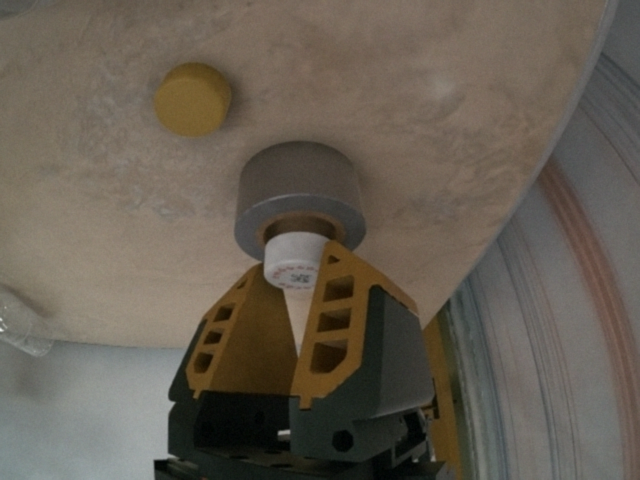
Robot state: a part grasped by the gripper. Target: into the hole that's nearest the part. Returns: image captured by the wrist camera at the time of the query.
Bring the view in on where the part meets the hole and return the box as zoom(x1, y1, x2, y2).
zoom(230, 190, 360, 320)
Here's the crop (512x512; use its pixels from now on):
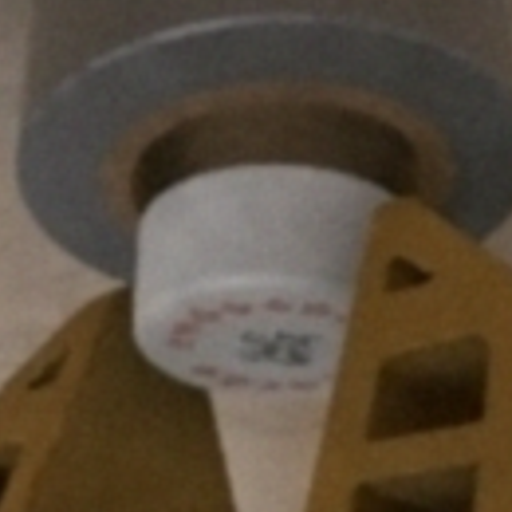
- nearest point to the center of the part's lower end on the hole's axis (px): (281, 256)
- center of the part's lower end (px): (280, 240)

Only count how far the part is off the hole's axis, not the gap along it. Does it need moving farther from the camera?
Yes.
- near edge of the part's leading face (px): (276, 163)
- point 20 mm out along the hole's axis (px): (286, 347)
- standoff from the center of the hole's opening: 9 mm
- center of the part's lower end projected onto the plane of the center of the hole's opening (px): (277, 171)
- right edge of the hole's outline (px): (426, 181)
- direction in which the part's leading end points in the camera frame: [0.00, -0.85, 0.52]

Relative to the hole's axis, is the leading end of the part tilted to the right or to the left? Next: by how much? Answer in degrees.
4° right

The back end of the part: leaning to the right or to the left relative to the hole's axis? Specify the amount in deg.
4° left
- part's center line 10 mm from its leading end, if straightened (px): (284, 323)
